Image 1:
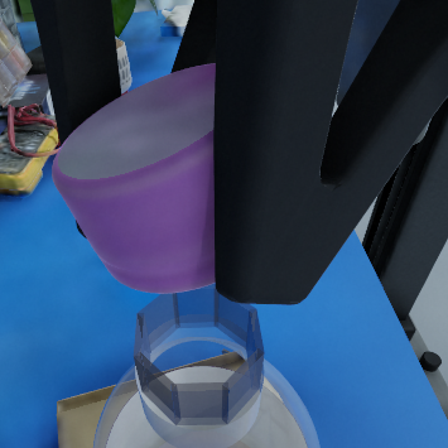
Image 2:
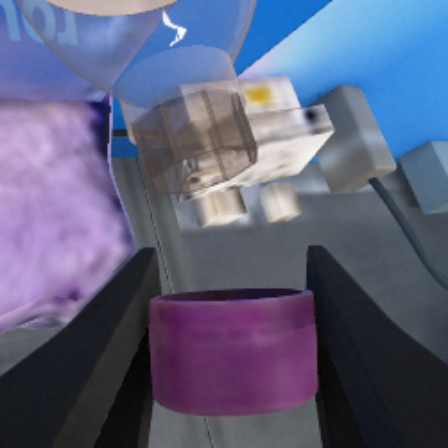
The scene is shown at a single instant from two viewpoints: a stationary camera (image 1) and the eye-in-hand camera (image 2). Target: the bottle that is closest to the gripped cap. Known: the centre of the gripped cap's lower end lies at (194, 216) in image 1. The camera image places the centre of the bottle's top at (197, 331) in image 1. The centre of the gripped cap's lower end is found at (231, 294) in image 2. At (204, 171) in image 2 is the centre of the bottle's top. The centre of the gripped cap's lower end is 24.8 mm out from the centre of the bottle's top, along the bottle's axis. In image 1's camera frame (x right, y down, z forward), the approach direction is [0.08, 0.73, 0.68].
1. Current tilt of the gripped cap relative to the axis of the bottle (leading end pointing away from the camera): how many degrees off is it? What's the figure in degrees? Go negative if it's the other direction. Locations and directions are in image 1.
-3
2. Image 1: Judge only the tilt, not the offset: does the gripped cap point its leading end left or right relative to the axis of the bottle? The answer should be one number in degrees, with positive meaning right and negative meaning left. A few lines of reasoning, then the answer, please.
Leading end at (194, 216)
10 mm back along its center line: (169, 161)
If it were straight, that would be at (192, 159)
The difference has a component of 23.2 px left
At about 7.42 px/mm, that's 23.2 / 7.42 = 3.1 mm
Its tail end leans asin(3.1 / 10) = 18° that way, so its leading end points right
So: +18
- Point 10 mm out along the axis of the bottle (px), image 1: (195, 297)
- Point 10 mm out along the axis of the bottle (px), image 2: (218, 217)
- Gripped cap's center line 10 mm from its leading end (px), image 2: (233, 352)
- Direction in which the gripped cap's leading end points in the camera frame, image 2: [-0.04, -0.97, 0.24]
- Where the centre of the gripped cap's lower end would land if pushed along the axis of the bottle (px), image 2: (193, 170)
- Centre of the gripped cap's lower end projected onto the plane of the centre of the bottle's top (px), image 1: (198, 317)
